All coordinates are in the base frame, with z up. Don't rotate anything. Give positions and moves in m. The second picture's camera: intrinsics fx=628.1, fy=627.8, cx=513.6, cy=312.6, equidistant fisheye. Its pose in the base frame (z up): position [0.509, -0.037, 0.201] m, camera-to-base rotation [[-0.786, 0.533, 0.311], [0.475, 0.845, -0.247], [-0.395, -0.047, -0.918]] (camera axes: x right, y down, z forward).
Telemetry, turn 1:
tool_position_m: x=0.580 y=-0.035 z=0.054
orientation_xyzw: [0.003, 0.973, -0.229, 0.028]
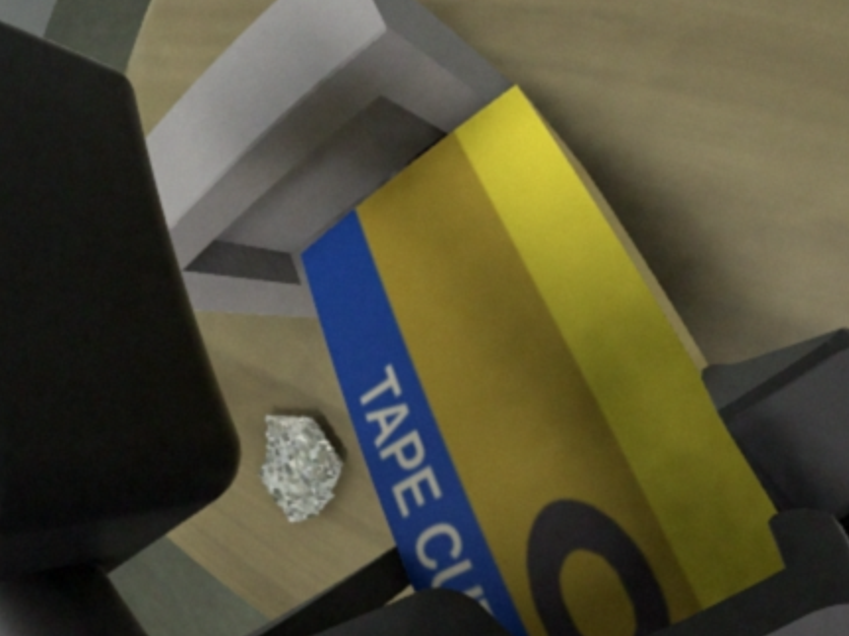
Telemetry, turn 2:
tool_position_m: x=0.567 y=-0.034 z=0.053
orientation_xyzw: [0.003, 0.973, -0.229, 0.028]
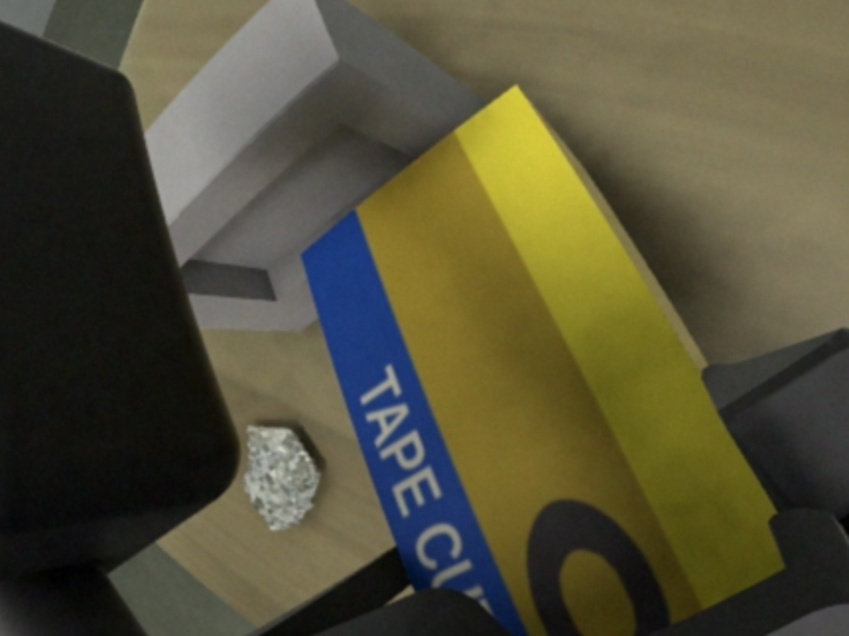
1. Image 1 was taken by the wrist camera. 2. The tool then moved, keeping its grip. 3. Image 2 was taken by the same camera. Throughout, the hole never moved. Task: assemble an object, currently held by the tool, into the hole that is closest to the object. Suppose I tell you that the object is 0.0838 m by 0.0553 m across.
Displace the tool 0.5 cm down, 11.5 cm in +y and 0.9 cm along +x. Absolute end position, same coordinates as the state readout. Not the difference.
x=0.576 y=0.081 z=0.048
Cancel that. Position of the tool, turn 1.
x=0.580 y=-0.035 z=0.054
